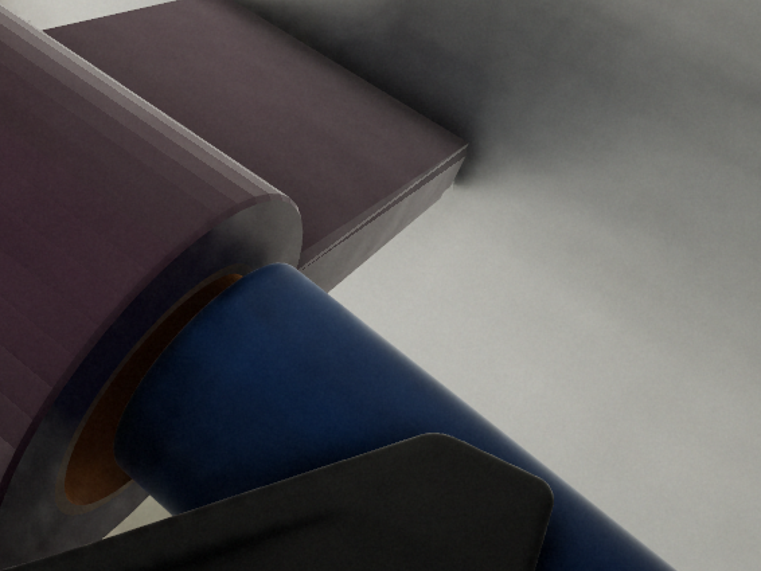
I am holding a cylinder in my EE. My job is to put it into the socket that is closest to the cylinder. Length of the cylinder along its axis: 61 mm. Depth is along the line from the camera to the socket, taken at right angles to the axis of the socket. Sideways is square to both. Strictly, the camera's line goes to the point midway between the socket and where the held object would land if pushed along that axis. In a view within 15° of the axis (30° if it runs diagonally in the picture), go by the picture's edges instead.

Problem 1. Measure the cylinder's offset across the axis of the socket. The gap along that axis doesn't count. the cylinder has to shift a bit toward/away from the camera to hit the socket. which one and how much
toward, 1.6 mm

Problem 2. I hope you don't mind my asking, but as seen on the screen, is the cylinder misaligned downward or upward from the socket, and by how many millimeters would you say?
Upward, 5.2 mm

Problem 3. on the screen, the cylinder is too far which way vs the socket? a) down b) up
b

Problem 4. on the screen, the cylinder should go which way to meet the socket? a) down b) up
a

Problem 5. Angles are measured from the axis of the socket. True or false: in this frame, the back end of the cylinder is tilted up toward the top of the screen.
False

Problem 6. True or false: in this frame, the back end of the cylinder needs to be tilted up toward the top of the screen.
True

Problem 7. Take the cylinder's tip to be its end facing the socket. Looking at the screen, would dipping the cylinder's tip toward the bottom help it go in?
Yes
